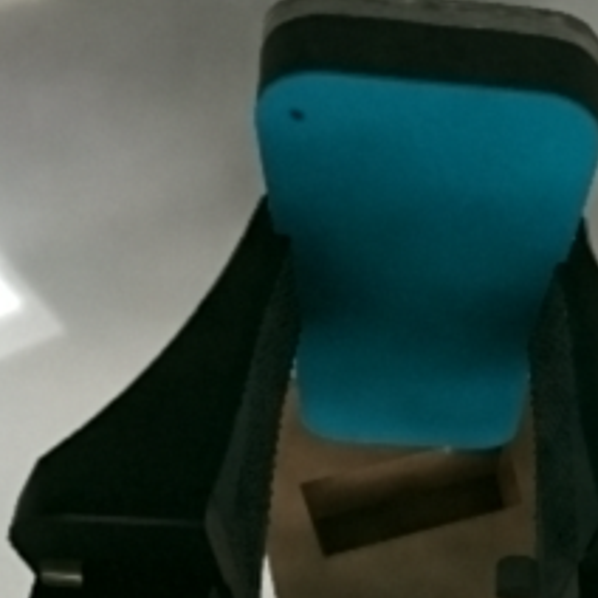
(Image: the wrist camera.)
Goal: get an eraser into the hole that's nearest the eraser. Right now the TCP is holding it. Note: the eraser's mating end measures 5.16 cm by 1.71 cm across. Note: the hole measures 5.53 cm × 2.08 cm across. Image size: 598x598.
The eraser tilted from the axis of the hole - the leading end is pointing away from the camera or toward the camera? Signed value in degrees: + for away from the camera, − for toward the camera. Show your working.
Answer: If it were straight, the eraser would be seen about 26° from end-on
It's seen about 28° from end-on
Its back end leans 28 - 26 = 2° away from the camera, so its leading end points toward the camera
Final answer: -2
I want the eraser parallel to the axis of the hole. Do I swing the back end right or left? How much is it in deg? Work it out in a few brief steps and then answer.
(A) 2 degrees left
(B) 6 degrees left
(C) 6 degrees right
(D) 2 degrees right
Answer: Leading end at (410, 414)
50 mm back along its center line: (419, 294)
If it were straight, that would be at (411, 300)
The difference has a component of 7.6 px right
At about 5.2 px/mm, that's 7.6 / 5.2 = 1.5 mm
Its back end leans asin(1.5 / 50) = 2° that way, so its leading end points left
Final answer: A
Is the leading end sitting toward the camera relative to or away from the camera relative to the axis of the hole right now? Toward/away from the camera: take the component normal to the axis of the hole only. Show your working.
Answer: Leading end at (410, 414), hole at (414, 493)
Gap along the axis ≈ 20.9 mm
Pushed straight in, it lands at (410, 449)
Its miss has a component of 43.5 px away from the camera
Scale that way ≈ 3.58 px/mm
Offset = 43.5 / 3.58 = 12.2 mm
Final answer: Away
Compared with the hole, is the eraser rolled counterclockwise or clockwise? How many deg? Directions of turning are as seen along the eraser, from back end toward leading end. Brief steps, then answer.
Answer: Across its leading end, its midline runs from (334, 409) to (485, 419)
Matched to the hole, that would run from (335, 431) to (482, 398)
So it's rolled about 18° clockwise
Final answer: Clockwise, 18 degrees
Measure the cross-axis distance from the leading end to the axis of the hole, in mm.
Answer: 12.2 mm
